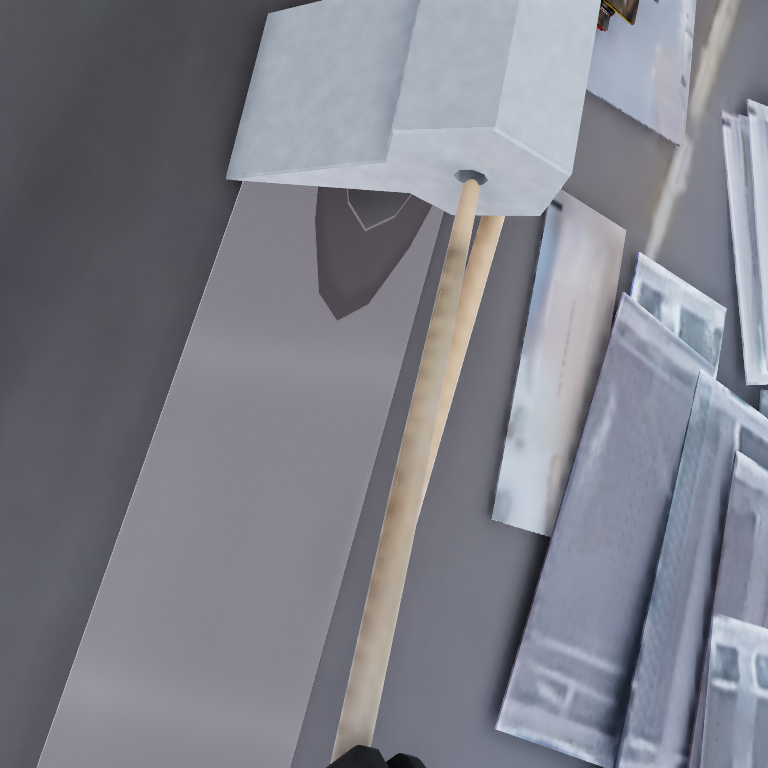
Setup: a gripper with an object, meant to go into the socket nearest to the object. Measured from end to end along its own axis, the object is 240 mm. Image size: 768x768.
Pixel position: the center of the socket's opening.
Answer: (470, 177)

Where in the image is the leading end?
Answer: (472, 182)

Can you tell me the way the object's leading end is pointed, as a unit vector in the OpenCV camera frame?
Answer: [0.21, -0.91, 0.35]

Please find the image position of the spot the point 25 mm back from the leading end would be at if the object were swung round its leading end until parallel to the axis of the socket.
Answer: (447, 311)

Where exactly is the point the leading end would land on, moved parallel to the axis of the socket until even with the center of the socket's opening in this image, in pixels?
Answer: (474, 172)

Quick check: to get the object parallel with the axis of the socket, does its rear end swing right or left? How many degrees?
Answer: 1 degree right

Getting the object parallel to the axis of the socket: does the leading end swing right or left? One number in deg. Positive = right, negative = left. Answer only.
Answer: -1

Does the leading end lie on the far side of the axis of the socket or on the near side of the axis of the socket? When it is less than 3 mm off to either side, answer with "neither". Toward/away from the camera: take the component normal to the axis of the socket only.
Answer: neither

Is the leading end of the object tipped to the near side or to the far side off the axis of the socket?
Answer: Far side

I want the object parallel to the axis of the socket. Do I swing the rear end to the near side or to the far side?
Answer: Far side
